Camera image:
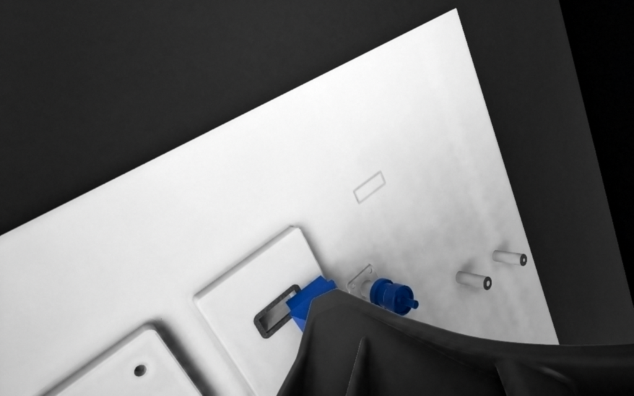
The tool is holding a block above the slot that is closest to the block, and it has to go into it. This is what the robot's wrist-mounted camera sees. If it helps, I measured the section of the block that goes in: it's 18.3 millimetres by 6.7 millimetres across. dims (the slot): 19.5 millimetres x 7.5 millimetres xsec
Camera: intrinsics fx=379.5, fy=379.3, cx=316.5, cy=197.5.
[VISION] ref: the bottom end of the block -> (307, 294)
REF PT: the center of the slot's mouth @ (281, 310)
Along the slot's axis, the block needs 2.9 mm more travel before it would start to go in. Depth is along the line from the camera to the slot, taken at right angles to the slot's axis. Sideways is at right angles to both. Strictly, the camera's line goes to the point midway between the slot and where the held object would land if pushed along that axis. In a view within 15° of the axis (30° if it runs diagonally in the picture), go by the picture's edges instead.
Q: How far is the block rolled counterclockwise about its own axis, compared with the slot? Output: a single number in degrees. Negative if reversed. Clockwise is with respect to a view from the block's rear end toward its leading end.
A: 5.1
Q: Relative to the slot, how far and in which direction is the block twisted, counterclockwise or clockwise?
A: It's twisted 5.1° counterclockwise.
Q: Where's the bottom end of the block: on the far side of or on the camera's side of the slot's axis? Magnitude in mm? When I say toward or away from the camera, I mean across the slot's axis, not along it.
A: far side, 6.1 mm
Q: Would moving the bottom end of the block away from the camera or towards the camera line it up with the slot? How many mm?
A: towards, 6.1 mm
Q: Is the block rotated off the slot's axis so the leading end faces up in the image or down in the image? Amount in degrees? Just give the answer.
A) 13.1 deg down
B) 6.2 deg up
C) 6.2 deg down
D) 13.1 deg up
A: D
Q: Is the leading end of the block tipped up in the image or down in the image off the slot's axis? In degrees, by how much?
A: up, 13.1 deg
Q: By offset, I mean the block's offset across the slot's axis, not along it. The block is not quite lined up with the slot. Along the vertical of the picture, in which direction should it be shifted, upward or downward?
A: Downward
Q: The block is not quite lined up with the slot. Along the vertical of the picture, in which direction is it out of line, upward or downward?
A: Upward
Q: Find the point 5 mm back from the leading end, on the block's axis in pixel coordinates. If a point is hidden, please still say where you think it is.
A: (311, 299)
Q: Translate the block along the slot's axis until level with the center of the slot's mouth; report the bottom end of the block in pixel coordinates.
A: (303, 292)
